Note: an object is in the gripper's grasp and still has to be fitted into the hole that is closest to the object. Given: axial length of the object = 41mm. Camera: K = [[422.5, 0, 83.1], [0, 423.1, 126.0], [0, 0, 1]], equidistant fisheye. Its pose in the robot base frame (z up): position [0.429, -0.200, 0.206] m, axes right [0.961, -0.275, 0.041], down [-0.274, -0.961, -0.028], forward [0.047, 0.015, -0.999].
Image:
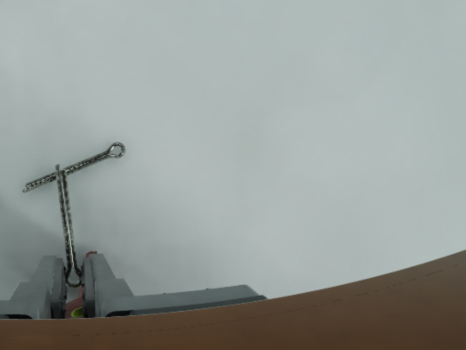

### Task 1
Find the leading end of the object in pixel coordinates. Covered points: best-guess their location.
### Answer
(75, 287)
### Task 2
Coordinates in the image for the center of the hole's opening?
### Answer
(87, 310)
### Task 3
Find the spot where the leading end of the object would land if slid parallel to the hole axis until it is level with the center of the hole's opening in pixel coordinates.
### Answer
(83, 313)
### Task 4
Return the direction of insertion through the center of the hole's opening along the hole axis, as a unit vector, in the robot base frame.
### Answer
[0.00, -1.00, 0.00]
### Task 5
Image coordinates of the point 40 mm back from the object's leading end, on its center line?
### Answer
(60, 166)
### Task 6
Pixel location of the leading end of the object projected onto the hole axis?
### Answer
(78, 284)
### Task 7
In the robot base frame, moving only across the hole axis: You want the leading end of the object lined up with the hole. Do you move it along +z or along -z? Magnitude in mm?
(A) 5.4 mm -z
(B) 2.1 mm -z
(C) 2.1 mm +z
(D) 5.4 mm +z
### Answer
B
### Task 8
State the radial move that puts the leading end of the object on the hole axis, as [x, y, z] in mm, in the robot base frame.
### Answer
[1.3, 0.0, -2.1]
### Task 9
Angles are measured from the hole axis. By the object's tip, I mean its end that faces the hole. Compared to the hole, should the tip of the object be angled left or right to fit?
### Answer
Right.
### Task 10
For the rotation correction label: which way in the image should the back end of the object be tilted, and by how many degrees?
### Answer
Left, 9°
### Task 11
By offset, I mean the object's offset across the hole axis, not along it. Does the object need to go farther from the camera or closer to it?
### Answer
Farther from the camera, by 2.0 mm.
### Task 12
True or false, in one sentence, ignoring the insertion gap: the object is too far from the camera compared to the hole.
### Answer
False, it is not too far from the camera.
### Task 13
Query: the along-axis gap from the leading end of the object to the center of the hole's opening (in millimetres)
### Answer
10.1 mm
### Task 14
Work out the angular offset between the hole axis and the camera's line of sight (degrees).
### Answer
67 degrees
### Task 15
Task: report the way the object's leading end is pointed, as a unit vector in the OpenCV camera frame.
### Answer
[0.11, 0.99, -0.02]
